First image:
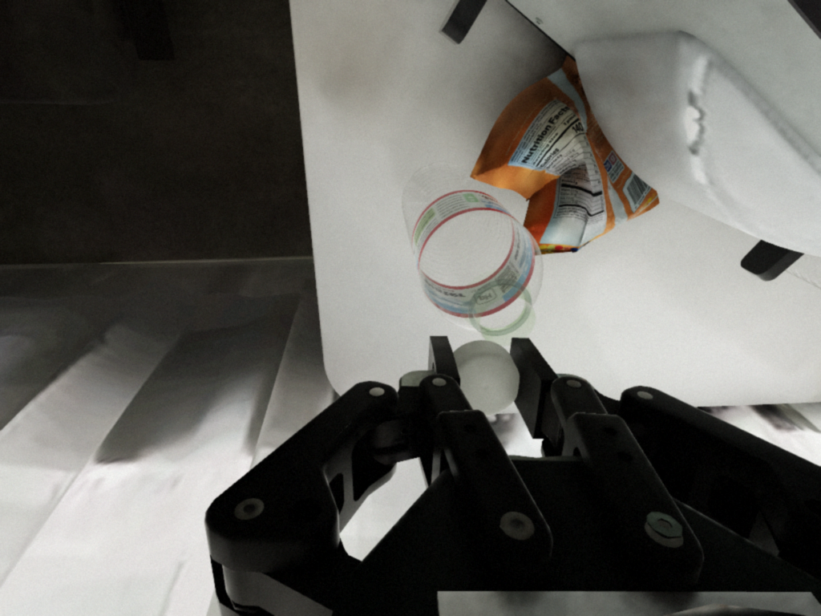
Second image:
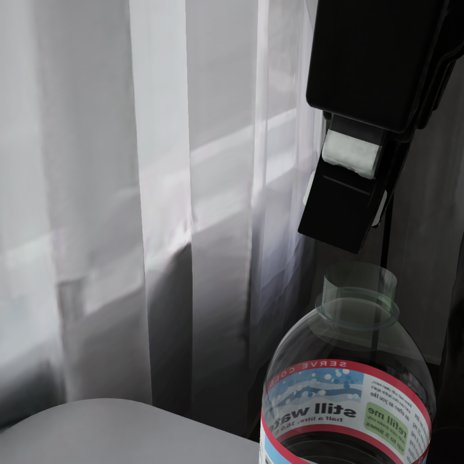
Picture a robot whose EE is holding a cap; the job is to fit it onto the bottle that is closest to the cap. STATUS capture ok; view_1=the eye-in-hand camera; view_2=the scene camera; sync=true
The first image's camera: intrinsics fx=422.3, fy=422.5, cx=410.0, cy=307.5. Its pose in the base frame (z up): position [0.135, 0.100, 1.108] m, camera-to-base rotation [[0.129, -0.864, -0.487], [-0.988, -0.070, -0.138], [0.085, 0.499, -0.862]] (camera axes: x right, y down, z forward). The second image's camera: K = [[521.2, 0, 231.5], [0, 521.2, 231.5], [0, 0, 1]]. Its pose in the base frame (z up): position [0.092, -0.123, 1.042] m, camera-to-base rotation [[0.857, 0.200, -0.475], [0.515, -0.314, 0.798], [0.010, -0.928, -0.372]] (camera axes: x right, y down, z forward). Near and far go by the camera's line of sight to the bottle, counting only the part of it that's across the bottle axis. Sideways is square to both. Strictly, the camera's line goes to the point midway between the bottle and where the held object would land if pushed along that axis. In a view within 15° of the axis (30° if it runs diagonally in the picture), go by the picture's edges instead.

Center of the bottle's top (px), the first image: (500, 309)
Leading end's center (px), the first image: (479, 372)
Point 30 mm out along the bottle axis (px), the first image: (521, 349)
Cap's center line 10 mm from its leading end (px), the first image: (484, 385)
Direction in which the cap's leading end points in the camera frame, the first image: [-0.03, -0.33, 0.94]
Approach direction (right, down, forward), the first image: [-0.08, -0.50, 0.86]
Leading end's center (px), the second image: (340, 210)
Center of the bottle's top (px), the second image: (356, 305)
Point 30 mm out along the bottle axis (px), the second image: (366, 223)
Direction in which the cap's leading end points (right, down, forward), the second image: [-0.21, 0.90, 0.39]
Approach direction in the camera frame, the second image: [-0.01, 0.93, 0.37]
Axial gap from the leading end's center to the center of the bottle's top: 0.0282 m
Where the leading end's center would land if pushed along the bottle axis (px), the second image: (334, 280)
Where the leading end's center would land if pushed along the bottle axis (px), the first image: (465, 332)
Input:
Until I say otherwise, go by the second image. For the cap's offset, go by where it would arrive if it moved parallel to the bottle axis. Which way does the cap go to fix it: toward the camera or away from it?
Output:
Toward the camera, 16.6 mm.
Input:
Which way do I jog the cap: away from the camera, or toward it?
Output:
toward
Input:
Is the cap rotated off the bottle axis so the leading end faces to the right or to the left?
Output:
Left
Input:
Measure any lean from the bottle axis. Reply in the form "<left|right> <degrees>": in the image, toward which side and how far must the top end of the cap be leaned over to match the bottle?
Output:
left 11.3
